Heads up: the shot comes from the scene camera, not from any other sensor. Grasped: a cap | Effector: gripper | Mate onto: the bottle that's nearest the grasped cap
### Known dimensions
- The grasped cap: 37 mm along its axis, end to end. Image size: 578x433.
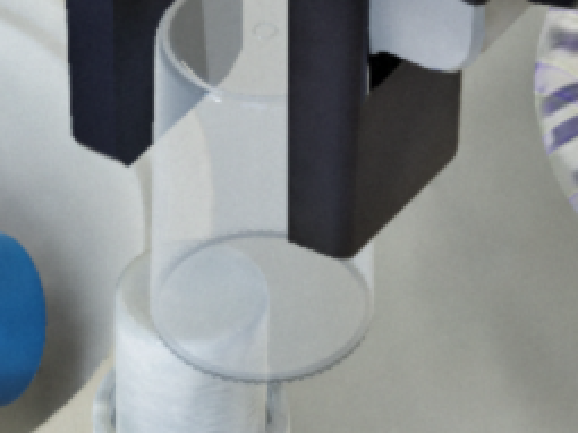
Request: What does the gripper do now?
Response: Move the cap 7.3 mm to the left and 3.6 mm further from the camera. Then push it straight on.
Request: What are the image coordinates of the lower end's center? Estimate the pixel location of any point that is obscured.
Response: (261, 306)
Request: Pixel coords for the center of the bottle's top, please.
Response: (191, 288)
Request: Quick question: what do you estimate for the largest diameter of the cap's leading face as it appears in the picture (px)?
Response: 222
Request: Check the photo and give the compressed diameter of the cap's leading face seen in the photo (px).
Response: 153
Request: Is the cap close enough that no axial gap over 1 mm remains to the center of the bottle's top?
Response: yes
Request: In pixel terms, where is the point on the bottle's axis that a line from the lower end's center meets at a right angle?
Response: (191, 282)
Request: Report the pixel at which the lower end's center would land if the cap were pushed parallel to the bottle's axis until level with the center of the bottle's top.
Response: (261, 312)
